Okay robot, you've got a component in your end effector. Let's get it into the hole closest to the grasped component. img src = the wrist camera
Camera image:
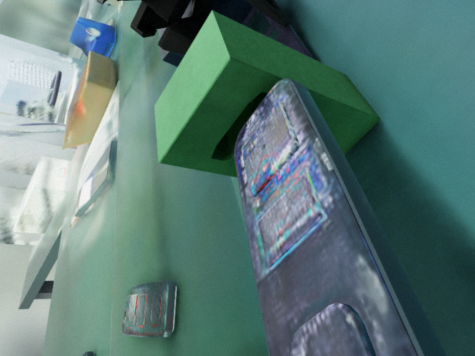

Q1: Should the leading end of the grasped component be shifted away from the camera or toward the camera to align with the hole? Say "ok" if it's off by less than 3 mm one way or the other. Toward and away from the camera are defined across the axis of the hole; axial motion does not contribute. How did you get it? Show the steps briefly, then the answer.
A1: Leading end at (264, 109), hole at (243, 129)
Gap along the axis ≈ 7.9 mm
Pushed straight in, it lands at (259, 98)
Its miss has a component of 22.2 px toward the camera
Scale that way ≈ 1.42 px/mm
Offset = 22.2 / 1.42 = 15.6 mm
Final answer: Away
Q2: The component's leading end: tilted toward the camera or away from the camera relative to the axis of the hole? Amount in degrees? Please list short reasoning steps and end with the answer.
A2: If it were straight, the component would be seen about 46° from end-on
It's seen about 41° from end-on
Its rear end leans 46 - 41 = 5° toward the camera, so its leading end points away from the camera
Final answer: Away, 5°
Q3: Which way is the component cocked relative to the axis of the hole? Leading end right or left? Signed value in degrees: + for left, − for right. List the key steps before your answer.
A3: Leading end at (264, 109)
50 mm back along its center line: (294, 202)
If it were straight, that would be at (305, 205)
The difference has a component of 9.7 px left
At about 2.91 px/mm, that's 9.7 / 2.91 = 3.3 mm
Its rear end leans asin(3.3 / 50) = 4° that way, so its leading end points right
Final answer: -4
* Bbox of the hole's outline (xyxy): [211, 92, 276, 160]
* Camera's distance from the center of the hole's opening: 17.3 cm
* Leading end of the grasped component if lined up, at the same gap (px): (246, 140)
